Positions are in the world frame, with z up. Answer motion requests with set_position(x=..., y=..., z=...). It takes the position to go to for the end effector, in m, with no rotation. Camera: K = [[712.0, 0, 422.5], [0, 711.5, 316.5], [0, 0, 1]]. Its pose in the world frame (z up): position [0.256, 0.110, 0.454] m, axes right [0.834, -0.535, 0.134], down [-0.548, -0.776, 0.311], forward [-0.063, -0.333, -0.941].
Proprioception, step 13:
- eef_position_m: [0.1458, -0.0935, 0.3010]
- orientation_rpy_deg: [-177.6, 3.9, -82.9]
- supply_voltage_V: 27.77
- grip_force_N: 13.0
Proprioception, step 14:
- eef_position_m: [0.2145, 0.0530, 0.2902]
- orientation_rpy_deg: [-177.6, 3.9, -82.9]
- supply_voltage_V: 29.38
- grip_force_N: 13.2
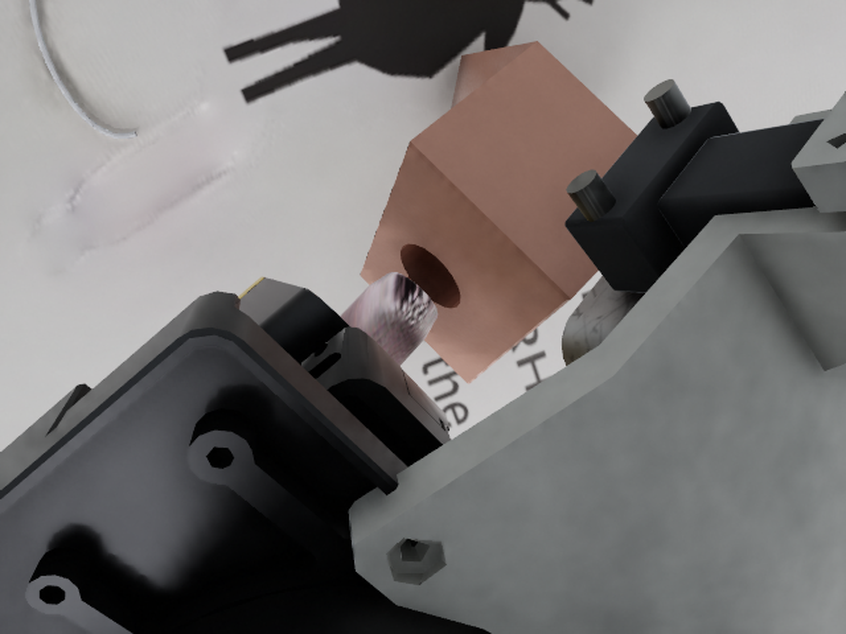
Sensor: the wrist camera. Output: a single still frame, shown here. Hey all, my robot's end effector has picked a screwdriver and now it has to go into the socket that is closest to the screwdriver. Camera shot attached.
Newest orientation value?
[-177.6, 3.9, -82.9]
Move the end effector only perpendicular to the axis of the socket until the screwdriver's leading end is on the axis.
set_position(x=0.2144, y=0.0534, z=0.2899)
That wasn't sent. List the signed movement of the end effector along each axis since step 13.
[0.0687, 0.1465, -0.0108]
